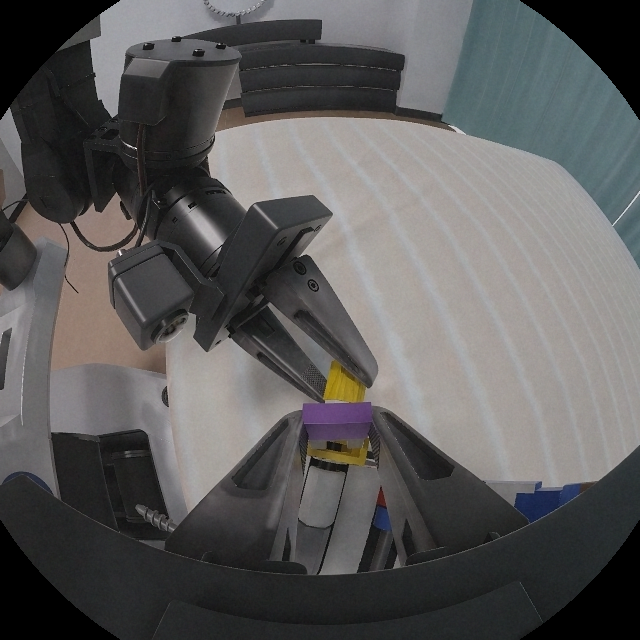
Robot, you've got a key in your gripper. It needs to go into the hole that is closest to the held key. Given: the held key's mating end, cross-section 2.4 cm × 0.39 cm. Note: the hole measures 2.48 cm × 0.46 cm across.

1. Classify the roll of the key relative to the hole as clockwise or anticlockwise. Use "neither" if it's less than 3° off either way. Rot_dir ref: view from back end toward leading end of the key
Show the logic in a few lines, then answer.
Across its leading end, its midline runs from [313, 447] to [359, 446]
Matched to the hole, that would run from [313, 442] to [359, 450]
So it's rolled about 12° anticlockwise
=> Anticlockwise
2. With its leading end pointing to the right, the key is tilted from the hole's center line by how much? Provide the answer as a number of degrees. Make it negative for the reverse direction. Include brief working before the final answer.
Leading end at [336, 446]
30 mm back along its center line: [337, 425]
If it were straight, that would be at [345, 449]
The difference has a component of 7.3 px to the left
At about 2.64 px/mm, that's 7.3 / 2.64 = 2.8 mm
Its back end leans asin(2.8 / 30) = 5° that way, so its leading end points to the right
=> 5
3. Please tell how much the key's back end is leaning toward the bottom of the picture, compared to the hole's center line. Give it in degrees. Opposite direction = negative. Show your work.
Leading end at [336, 446]
30 mm back along its center line: [337, 425]
If it were straight, that would be at [345, 449]
The difference has a component of 23.7 px toward the top of the picture
At about 2.57 px/mm, that's 23.7 / 2.57 = 9.2 mm
Its back end leans asin(9.2 / 30) = 18° that way, so its leading end points toward the bottom of the picture
=> -18
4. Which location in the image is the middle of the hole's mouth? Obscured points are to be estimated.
[336, 446]
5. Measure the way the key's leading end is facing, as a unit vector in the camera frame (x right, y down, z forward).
[0.05, 0.69, 0.72]
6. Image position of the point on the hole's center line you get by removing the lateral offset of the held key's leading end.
[336, 447]
